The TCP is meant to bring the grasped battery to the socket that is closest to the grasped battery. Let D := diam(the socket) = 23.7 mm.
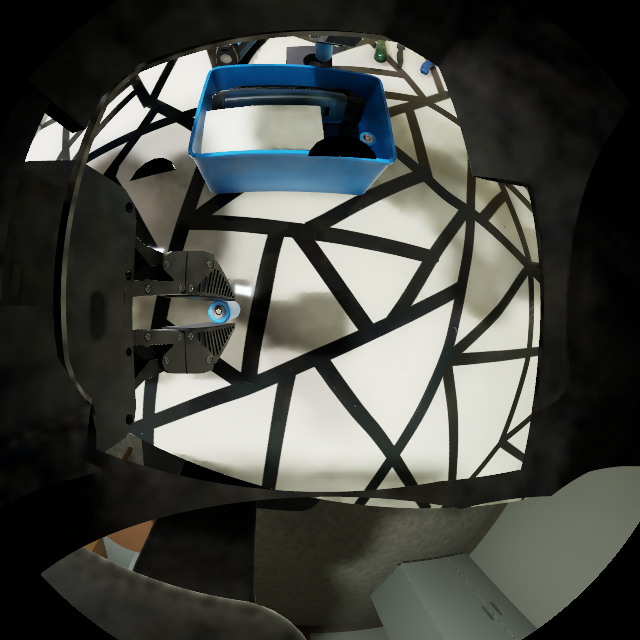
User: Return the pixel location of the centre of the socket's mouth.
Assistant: [313, 60]
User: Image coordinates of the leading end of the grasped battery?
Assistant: [323, 55]
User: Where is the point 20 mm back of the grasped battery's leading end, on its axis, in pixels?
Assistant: [323, 48]
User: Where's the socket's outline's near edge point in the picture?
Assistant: [313, 68]
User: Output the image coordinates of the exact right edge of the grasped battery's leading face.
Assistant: [331, 55]
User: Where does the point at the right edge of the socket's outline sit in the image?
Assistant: [323, 60]
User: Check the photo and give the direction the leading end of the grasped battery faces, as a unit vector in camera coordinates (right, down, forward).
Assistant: [0.01, -0.50, 0.86]
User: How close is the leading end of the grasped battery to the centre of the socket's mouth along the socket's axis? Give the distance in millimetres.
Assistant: Hard to tell from this far: about 0 to 20 mm. A closer look would settle it.
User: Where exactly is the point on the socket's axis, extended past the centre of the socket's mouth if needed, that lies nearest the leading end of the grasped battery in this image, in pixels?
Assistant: [313, 55]
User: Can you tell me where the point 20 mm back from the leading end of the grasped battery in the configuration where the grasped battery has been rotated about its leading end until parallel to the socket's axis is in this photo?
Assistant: [324, 47]
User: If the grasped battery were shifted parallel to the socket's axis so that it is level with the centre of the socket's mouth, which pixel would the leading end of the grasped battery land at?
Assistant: [323, 60]
